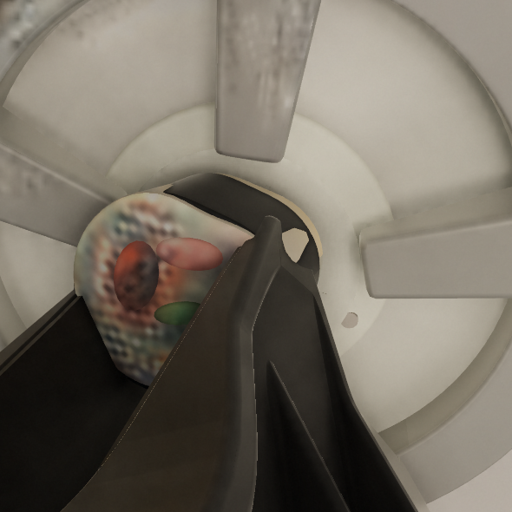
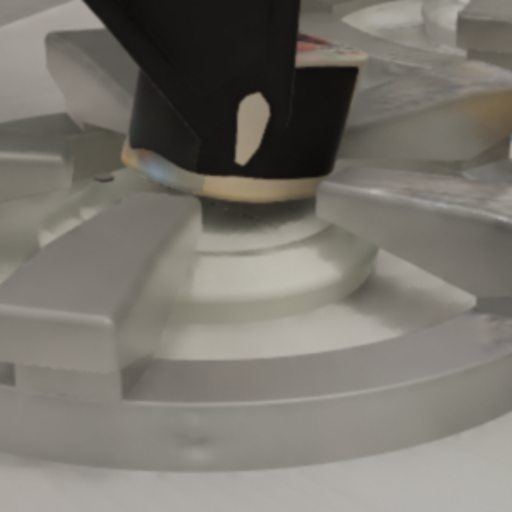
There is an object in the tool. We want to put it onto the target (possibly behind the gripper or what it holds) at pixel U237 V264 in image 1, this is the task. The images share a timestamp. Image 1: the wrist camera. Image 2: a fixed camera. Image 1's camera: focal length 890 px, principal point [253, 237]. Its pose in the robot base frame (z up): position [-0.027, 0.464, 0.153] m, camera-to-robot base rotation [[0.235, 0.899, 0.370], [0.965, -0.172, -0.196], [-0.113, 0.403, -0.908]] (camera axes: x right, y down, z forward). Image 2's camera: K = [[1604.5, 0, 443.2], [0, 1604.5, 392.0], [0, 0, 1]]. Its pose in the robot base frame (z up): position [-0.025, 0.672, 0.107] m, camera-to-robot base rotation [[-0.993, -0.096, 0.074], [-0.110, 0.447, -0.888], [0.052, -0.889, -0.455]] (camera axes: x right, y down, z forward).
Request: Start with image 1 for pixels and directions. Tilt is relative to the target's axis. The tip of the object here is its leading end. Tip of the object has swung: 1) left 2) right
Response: 2
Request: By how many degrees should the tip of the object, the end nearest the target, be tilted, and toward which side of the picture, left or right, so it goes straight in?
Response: 10° to the left
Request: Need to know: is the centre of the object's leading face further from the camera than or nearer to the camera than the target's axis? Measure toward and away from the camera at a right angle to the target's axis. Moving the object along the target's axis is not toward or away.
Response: nearer
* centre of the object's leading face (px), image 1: [234, 263]
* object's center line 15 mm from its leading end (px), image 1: [206, 298]
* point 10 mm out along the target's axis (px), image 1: [229, 290]
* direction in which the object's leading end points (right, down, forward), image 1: [0.27, -0.34, 0.90]
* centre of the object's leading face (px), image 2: [222, 178]
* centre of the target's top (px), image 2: [212, 199]
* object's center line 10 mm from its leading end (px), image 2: [230, 117]
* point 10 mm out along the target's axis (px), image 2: [211, 140]
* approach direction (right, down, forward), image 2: [-0.05, 0.89, 0.45]
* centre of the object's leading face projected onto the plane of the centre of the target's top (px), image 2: [223, 202]
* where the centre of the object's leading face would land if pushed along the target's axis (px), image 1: [237, 253]
